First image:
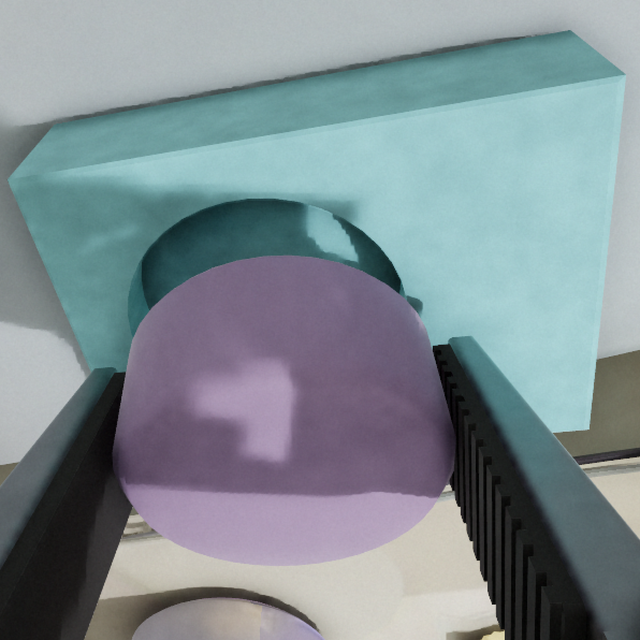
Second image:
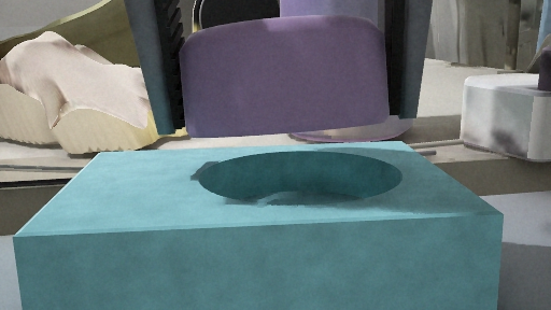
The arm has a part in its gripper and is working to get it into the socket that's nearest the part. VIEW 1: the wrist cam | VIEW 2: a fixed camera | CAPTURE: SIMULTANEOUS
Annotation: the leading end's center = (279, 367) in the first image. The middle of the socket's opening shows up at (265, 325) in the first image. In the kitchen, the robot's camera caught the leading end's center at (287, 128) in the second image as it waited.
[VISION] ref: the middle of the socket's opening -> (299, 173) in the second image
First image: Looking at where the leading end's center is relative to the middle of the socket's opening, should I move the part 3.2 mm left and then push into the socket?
Not yet. Tilt the part's rear end 4.7° left and 7.6° to the near side, pivoting on its leading end. Then make that move, and push it straight in.
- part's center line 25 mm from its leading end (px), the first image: (284, 482)
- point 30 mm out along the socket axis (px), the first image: (256, 431)
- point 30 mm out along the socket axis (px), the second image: (298, 66)
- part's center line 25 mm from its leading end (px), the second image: (280, 37)
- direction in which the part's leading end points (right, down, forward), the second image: [0.08, 0.99, 0.09]
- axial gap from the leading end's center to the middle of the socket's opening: 12.9 mm
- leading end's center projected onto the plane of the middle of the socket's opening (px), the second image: (288, 173)
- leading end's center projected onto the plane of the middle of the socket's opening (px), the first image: (281, 326)
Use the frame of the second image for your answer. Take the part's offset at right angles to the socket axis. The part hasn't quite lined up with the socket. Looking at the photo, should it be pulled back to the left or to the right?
It should be pulled back to the right.
